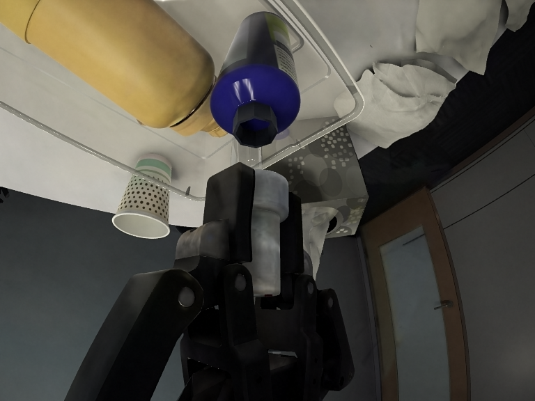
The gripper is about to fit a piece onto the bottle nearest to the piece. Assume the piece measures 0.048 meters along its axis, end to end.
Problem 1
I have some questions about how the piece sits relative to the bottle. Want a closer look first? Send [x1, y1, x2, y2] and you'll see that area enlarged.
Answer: [130, 70, 400, 340]
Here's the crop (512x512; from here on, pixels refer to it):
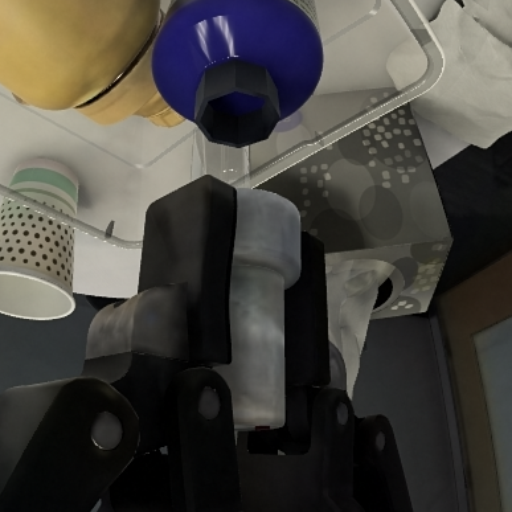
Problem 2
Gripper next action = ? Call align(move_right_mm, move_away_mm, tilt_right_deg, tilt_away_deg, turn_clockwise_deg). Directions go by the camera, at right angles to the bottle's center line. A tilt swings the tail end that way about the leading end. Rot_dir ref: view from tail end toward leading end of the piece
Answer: align(-0.2, -5.0, 1, -4, 0)
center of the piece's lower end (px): (241, 219)
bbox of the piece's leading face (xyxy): [182, 187, 300, 246]
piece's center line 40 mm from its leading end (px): (243, 391)
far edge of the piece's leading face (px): (241, 246)
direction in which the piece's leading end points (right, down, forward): [-0.03, -0.90, 0.44]
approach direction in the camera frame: [-0.05, -0.86, 0.50]
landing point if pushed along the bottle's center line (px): (238, 132)
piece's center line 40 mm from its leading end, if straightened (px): (247, 388)
